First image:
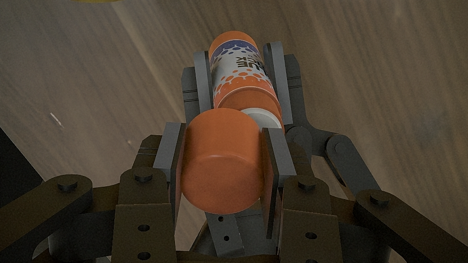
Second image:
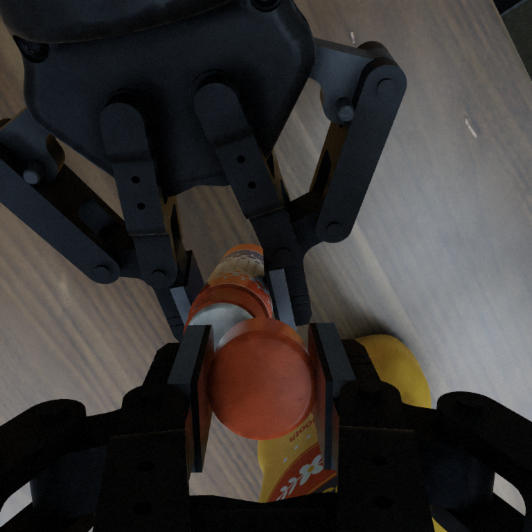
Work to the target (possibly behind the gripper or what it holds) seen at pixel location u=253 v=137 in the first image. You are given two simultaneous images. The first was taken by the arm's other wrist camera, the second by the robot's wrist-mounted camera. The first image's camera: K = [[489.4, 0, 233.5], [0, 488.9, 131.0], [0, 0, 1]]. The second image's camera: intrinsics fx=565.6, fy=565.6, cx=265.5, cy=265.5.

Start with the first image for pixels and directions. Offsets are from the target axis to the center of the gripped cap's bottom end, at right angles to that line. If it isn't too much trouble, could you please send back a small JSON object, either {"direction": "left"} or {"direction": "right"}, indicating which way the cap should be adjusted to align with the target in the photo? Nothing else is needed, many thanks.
{"direction": "right"}
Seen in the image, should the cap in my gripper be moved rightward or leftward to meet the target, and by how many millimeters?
Rightward, 11 mm
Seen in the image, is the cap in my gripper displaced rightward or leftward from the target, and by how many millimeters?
Leftward, 11 mm
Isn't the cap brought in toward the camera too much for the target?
Yes
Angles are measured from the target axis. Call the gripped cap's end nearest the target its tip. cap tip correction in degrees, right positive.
-7
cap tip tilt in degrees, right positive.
7
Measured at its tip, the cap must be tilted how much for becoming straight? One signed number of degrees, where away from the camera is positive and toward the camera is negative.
+8°
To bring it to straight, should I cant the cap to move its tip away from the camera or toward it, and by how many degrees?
Tip away from the camera, 8°
